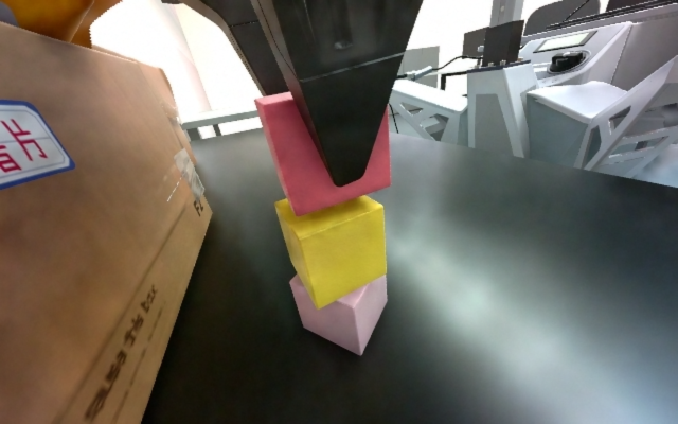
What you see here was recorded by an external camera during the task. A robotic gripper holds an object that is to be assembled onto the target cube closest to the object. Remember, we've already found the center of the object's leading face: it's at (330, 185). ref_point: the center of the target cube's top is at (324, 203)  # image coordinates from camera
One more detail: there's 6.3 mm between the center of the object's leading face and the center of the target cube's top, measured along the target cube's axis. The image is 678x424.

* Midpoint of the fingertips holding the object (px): (332, 168)
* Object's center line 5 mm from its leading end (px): (327, 173)
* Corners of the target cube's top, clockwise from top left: (272, 202), (341, 180), (384, 204), (297, 238)
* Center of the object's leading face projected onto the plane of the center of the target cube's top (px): (332, 199)
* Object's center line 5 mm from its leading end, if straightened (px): (328, 173)
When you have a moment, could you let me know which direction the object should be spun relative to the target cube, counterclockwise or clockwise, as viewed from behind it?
Counterclockwise
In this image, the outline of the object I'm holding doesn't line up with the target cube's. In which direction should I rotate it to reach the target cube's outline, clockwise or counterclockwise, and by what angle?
Counterclockwise, 7°.
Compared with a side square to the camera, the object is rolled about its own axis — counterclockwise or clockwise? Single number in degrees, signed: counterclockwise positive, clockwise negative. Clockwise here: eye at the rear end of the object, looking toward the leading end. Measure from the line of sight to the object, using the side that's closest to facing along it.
15
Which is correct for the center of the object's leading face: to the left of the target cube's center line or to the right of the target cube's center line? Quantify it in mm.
Right, 4 mm
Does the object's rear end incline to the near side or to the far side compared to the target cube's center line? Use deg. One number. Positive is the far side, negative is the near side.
-3
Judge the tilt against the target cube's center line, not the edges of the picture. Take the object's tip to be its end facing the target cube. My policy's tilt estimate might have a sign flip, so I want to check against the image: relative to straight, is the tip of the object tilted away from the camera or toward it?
The tip is tilted away from the camera.
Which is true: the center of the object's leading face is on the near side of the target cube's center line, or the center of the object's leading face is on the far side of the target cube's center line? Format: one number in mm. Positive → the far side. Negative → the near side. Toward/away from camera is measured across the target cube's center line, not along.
3
